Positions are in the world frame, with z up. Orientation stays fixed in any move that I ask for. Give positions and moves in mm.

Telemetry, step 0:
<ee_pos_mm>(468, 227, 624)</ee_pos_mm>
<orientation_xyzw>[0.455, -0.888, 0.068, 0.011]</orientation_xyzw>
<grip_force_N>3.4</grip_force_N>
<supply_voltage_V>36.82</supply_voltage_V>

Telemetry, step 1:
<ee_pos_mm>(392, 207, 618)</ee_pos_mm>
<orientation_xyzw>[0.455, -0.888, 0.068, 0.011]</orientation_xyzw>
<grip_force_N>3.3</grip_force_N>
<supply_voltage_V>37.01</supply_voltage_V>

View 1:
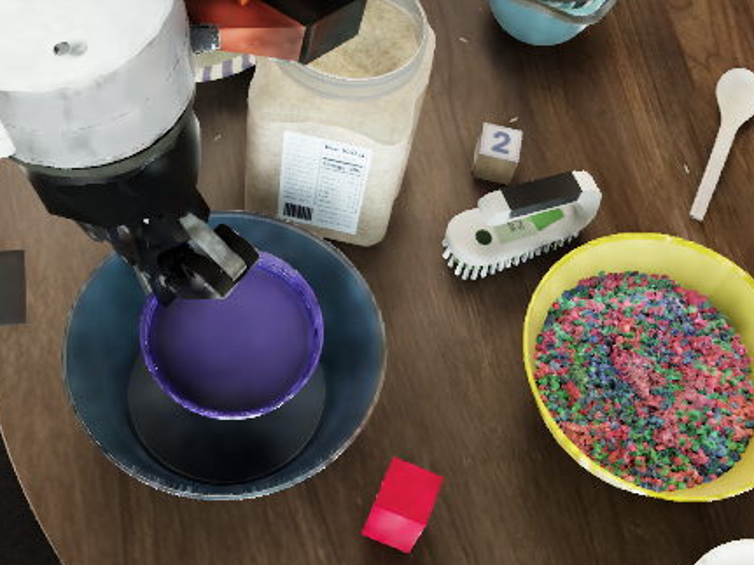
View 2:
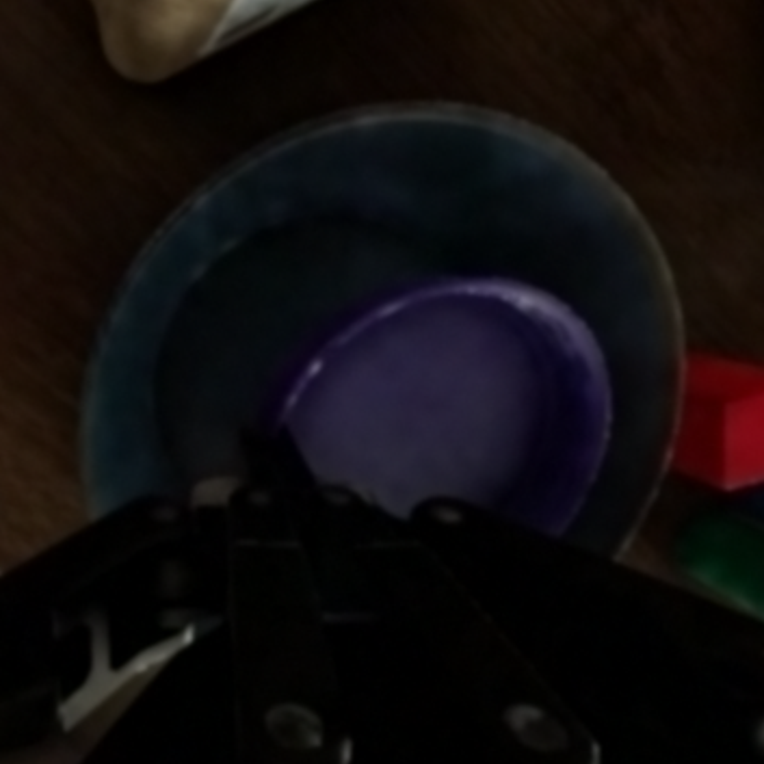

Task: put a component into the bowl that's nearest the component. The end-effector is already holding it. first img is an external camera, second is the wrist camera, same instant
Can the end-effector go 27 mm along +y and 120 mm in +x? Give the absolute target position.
(512, 234, 618)

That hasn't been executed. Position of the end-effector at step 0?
(468, 227, 624)

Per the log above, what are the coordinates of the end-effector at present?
(392, 207, 618)

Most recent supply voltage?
37.01 V
